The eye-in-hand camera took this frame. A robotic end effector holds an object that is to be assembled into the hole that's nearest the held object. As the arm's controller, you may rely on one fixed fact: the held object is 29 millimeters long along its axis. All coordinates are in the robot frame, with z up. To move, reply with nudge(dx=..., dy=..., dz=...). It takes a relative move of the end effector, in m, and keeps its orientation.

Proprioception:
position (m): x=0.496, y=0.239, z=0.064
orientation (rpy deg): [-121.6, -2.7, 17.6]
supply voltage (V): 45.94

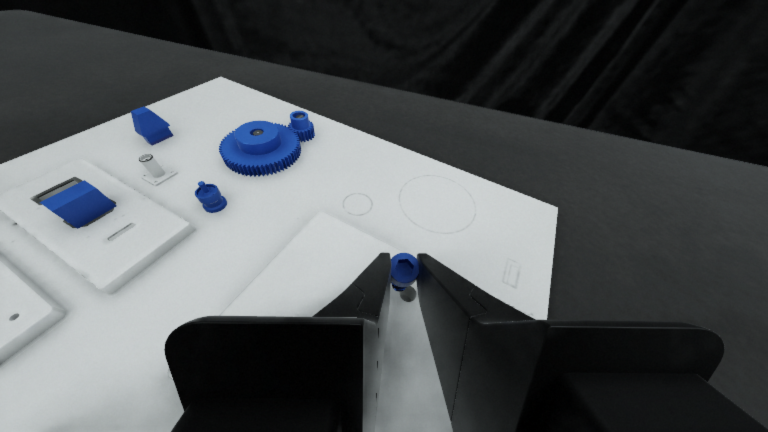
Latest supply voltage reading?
45.94 V
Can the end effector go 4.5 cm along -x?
nudge(dx=-0.045, dy=0.000, dz=0.000)
